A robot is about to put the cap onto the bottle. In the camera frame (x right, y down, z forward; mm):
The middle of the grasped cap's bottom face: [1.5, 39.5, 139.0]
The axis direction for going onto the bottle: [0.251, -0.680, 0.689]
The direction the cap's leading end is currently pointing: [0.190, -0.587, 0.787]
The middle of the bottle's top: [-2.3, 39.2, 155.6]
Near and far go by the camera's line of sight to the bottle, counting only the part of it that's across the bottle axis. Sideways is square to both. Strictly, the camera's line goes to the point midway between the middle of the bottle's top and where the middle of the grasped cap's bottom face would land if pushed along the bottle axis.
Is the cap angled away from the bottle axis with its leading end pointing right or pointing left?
Left
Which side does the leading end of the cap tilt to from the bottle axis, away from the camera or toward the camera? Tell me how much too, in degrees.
Away, 8 degrees
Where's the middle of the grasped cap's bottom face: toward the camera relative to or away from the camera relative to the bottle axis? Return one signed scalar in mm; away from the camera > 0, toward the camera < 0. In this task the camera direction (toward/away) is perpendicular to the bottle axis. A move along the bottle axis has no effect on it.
-12.3
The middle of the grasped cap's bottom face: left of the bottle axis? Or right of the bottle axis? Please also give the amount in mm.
Right, 4.9 mm
